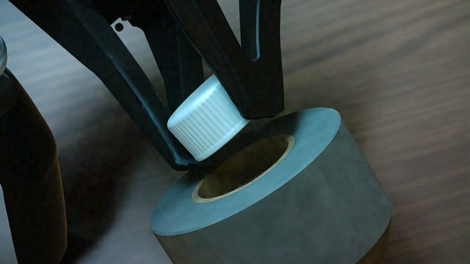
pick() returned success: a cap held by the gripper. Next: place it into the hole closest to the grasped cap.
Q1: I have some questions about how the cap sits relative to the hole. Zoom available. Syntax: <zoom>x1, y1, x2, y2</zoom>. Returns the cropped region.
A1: <zoom>140, 40, 350, 250</zoom>
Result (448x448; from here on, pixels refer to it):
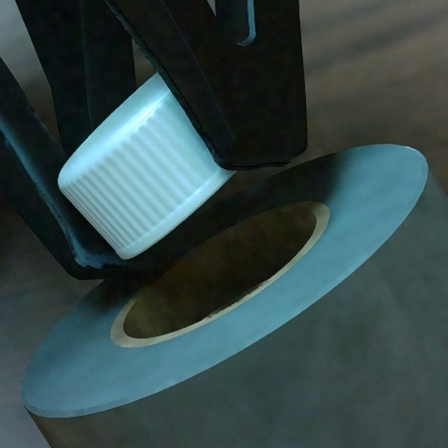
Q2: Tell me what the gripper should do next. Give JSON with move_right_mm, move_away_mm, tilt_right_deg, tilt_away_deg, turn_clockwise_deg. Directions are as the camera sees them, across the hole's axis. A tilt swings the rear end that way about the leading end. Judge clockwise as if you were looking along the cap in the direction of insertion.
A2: {"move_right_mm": -4.2, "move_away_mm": -5.2, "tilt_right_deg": 12, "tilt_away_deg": -7, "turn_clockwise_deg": 0}
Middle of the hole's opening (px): (219, 272)
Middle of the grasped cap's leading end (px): (201, 186)
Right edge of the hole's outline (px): (314, 214)
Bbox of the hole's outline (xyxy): [123, 209, 316, 338]
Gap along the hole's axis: 10.8 mm
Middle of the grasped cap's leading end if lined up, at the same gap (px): (180, 209)
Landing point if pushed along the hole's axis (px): (239, 248)
